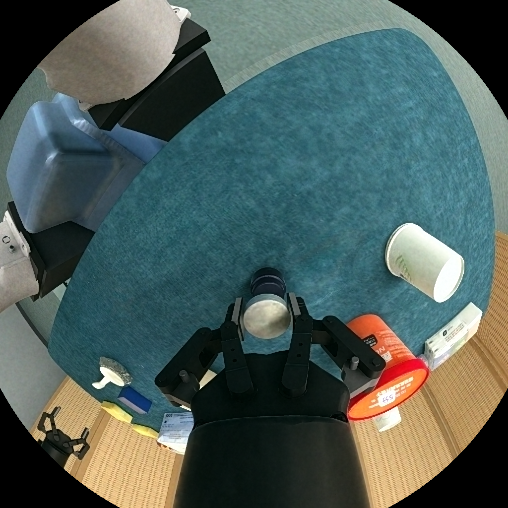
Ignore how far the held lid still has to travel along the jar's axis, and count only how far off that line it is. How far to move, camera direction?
5.6 mm away from the camera.

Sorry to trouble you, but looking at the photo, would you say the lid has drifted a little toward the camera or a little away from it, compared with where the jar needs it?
toward

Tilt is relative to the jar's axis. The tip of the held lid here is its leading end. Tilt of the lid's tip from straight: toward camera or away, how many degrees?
Away, 5°

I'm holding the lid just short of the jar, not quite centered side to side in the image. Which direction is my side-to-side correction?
Rightward.

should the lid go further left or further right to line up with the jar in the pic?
further right

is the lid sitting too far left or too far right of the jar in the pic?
too far left
